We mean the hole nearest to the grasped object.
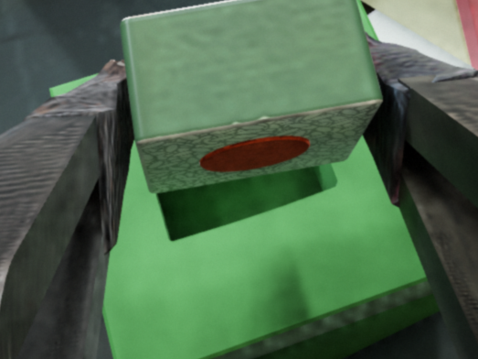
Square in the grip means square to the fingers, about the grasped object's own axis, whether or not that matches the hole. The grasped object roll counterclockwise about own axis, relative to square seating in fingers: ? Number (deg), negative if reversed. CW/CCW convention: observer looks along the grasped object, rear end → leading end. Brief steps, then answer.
Across its leading end, its midline runs from (141, 138) to (334, 105)
Square in the fingers, that would run from (141, 129) to (336, 114)
So it's rolled about 5° counterclockwise
Answer: +5
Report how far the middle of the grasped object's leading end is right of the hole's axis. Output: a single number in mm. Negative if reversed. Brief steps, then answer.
Leading end at (239, 122), hole at (239, 164)
Gap along the axis ≈ 29.5 mm
Pushed straight in, it lands at (239, 166)
Its miss has a component of 0.6 px right
Scale that way ≈ 4.51 px/mm
Offset = 0.6 / 4.51 = 0.1 mm
Answer: +0.1
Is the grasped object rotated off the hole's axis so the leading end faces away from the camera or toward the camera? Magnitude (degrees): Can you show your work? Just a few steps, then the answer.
If it were straight, the grasped object would be seen about 19° from end-on
It's seen about 15° from end-on
Its rear end leans 19 - 15 = 4° toward the camera, so its leading end points away from the camera
Answer: away, 4 degrees
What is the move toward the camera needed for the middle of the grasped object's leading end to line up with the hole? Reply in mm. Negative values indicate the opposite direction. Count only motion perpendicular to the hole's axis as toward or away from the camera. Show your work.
Leading end at (239, 122), hole at (239, 164)
Gap along the axis ≈ 29.5 mm
Pushed straight in, it lands at (239, 166)
Its miss has a component of 1.2 px toward the camera
Scale that way ≈ 4.47 px/mm
Offset = 1.2 / 4.47 = 0.3 mm
Answer: -0.3
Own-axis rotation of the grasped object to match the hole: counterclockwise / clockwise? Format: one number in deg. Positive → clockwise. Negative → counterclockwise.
-8
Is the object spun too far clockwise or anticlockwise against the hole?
clockwise
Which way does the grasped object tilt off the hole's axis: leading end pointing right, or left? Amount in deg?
left, 1 degree
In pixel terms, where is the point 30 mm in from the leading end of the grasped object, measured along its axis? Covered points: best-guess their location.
(242, 72)
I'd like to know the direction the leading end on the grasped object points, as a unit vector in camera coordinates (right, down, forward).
[0.01, 0.43, 0.90]
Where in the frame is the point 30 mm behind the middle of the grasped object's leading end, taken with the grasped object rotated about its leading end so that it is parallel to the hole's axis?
(238, 59)
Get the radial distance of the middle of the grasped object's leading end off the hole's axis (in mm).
0.3 mm
